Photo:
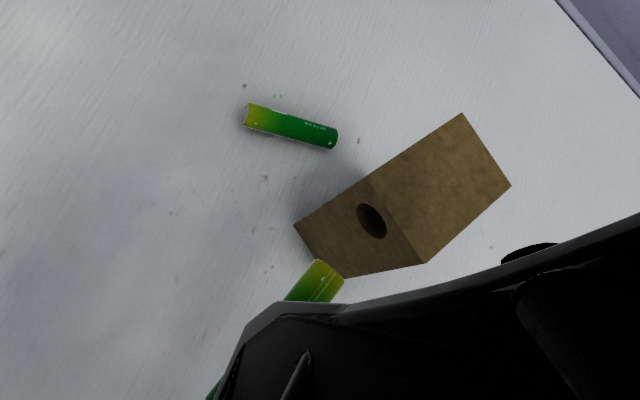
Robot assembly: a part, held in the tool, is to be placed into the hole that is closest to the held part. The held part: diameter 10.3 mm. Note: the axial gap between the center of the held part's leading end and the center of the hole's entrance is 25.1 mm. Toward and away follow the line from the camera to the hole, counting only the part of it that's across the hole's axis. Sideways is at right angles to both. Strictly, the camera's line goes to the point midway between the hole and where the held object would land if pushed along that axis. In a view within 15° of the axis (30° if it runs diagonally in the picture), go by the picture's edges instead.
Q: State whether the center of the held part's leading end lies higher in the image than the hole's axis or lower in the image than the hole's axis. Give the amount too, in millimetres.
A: 4 mm lower
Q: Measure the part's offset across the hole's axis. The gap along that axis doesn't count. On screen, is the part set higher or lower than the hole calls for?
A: lower
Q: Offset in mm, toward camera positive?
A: 9 mm
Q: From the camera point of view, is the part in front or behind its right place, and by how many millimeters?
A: In front, 9 mm
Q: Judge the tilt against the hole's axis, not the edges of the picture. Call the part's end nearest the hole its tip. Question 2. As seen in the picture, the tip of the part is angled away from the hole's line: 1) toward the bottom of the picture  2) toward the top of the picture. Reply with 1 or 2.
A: 2
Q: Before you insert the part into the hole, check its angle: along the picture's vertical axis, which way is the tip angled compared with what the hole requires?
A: Up
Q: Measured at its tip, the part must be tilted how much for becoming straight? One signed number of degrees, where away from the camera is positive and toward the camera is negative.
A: +11°
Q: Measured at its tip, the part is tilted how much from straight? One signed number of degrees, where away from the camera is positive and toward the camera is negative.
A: -11°
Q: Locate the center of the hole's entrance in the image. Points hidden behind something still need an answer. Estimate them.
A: [370, 221]
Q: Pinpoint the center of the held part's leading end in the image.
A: [330, 269]
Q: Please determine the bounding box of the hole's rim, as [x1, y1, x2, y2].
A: [356, 203, 386, 238]
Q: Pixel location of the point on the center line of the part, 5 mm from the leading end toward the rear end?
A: [319, 284]
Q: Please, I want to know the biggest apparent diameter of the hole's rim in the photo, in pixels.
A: 42
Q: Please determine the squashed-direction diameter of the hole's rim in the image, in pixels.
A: 21
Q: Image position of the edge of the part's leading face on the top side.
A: [315, 257]
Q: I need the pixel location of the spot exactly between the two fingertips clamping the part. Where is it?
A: [305, 311]
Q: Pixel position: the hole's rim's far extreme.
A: [362, 227]
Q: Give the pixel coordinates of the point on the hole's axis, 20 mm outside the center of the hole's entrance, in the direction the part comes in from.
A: [324, 255]
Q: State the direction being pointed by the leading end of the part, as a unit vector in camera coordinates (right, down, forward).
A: [0.61, -0.73, 0.30]
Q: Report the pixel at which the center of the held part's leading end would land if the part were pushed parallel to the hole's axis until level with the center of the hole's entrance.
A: [392, 221]
